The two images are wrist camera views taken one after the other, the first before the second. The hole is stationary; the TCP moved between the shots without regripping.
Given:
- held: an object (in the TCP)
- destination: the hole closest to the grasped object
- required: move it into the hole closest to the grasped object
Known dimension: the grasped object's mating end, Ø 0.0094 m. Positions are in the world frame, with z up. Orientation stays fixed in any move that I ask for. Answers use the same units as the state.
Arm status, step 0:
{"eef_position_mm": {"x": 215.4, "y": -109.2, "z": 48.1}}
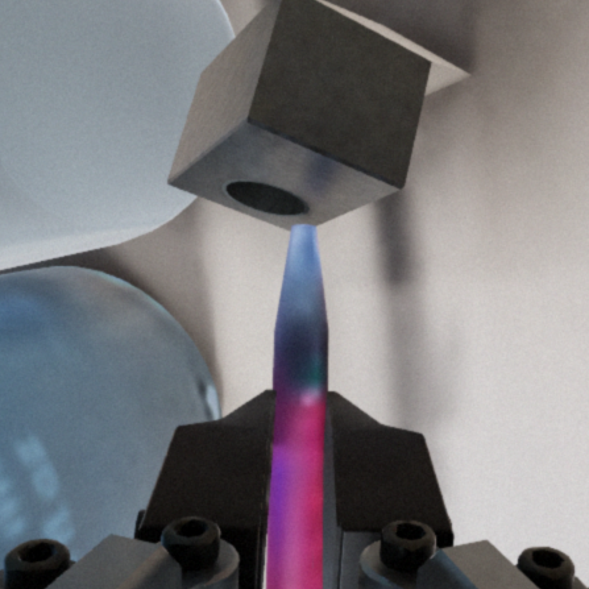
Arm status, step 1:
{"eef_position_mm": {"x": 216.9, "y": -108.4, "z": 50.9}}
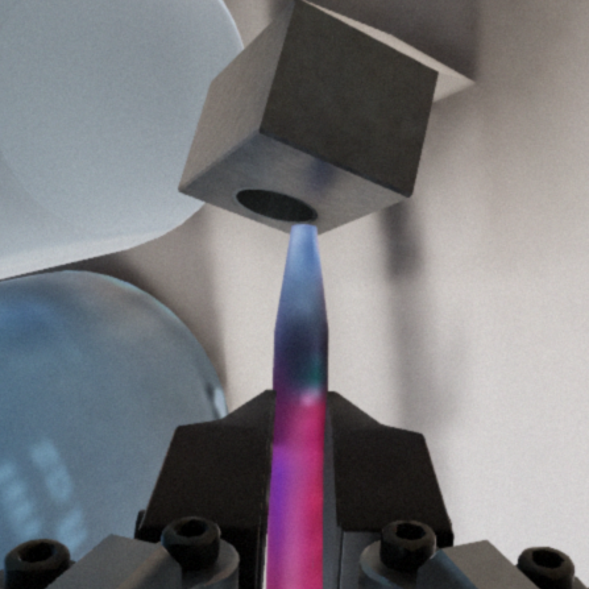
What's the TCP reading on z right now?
50.9
